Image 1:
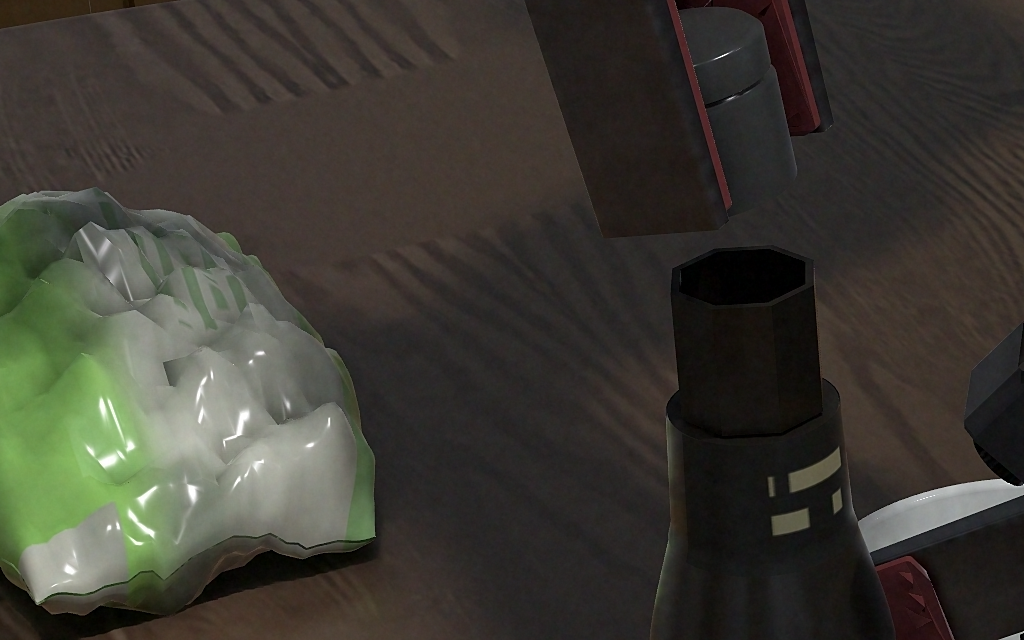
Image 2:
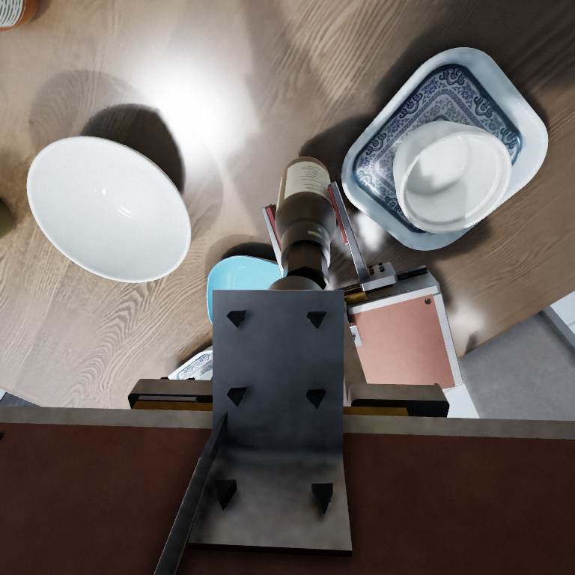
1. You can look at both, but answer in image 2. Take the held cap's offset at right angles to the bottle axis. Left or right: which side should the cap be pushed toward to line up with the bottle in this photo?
right
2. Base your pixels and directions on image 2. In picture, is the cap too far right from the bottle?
No
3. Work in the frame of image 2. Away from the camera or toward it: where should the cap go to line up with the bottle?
Away from it
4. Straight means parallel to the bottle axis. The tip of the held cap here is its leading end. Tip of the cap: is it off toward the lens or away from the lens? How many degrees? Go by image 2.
Away from the lens, 8°
